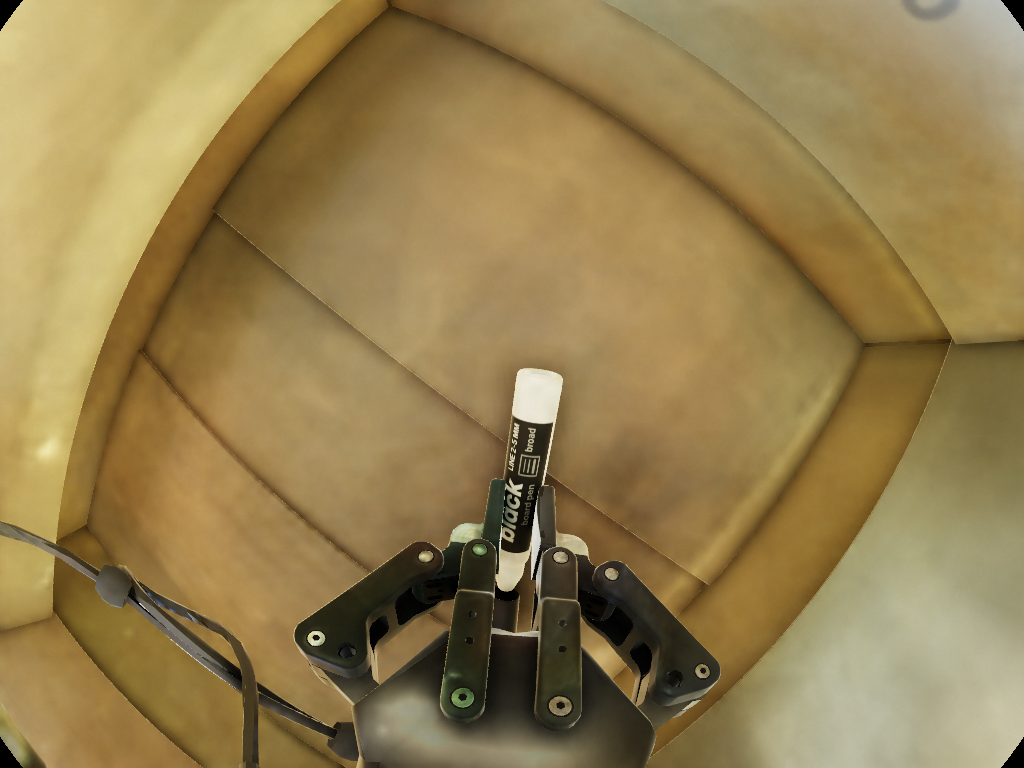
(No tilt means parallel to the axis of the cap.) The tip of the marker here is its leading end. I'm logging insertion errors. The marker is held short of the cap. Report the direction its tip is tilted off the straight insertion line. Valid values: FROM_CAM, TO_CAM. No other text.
FROM_CAM
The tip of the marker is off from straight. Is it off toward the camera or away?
away
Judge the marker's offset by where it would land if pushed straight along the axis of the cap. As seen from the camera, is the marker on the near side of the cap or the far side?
far
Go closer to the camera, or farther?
Closer.
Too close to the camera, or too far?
Too far.
